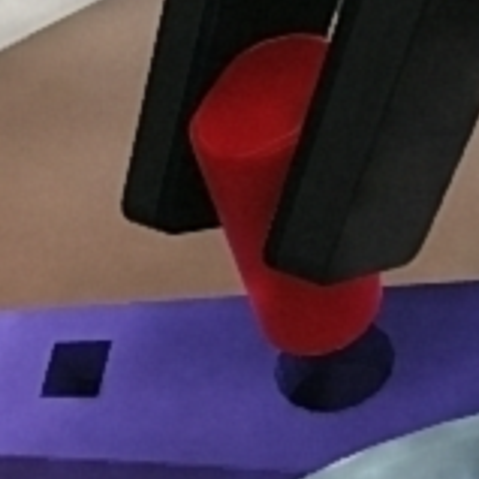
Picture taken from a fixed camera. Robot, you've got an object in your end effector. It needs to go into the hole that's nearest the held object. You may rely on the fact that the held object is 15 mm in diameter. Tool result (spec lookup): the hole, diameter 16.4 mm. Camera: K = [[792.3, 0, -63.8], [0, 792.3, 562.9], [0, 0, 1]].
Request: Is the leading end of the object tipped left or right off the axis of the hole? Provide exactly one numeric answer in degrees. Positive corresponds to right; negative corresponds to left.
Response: 2
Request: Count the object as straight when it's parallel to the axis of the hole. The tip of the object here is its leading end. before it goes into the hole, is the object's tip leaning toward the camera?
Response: no
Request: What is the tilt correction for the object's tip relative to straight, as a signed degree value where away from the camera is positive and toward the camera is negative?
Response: -3°
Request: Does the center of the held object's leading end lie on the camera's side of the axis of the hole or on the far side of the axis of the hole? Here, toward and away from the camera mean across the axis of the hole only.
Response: camera's side
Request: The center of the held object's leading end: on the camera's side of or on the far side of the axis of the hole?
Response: camera's side
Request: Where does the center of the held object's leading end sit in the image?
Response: (319, 311)
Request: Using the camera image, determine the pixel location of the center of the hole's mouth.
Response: (332, 364)
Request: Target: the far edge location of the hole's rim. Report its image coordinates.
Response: (324, 319)
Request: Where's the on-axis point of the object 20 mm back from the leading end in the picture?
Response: (296, 220)
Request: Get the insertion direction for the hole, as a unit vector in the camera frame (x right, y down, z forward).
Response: [0.49, 0.33, 0.81]
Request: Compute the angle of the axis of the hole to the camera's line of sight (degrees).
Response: 32
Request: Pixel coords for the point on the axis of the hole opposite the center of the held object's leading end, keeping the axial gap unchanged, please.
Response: (322, 301)
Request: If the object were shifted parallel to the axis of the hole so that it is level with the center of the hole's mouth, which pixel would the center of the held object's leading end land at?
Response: (330, 373)
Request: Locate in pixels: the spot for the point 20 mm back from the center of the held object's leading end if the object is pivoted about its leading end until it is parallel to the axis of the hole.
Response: (302, 211)
